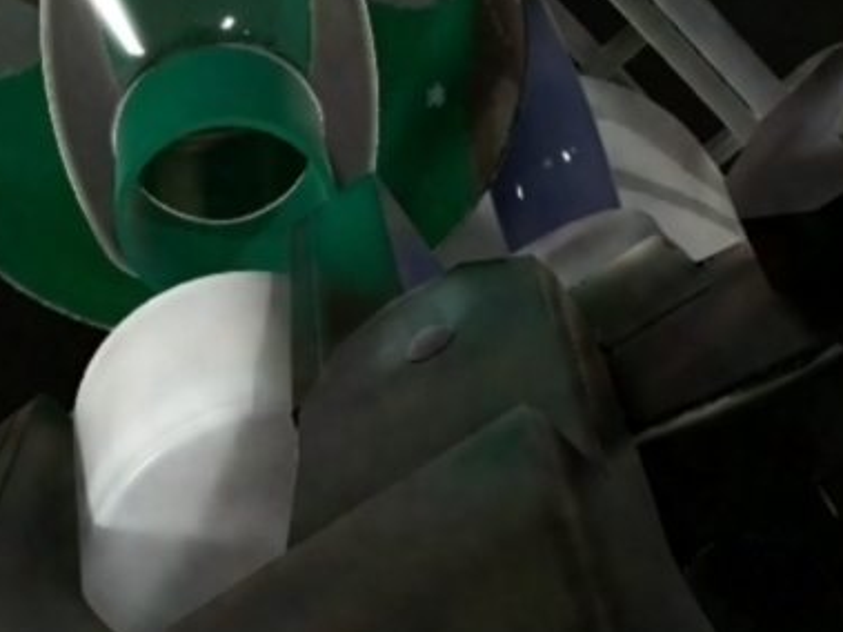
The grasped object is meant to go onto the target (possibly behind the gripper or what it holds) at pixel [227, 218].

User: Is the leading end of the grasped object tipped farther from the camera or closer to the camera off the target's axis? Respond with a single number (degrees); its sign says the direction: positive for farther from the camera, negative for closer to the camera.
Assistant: +5.8

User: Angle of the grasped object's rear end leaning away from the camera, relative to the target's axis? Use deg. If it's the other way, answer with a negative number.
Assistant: -5.8

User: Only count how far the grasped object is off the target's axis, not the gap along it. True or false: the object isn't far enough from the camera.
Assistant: True

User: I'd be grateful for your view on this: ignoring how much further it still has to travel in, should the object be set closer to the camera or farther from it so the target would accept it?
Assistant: farther

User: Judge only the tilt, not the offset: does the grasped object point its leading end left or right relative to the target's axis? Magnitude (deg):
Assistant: 4.0 degrees left

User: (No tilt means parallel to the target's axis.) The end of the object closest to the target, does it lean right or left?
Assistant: It leans left.
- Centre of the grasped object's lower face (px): (241, 421)
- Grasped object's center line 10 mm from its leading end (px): (259, 499)
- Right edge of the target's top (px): (340, 208)
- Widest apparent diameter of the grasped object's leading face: 334 px
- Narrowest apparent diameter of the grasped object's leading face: 287 px
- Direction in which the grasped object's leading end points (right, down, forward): [-0.15, -0.40, 0.91]
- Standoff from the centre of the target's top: 34.8 mm
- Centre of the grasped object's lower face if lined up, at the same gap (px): (250, 456)
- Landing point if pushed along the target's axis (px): (220, 188)
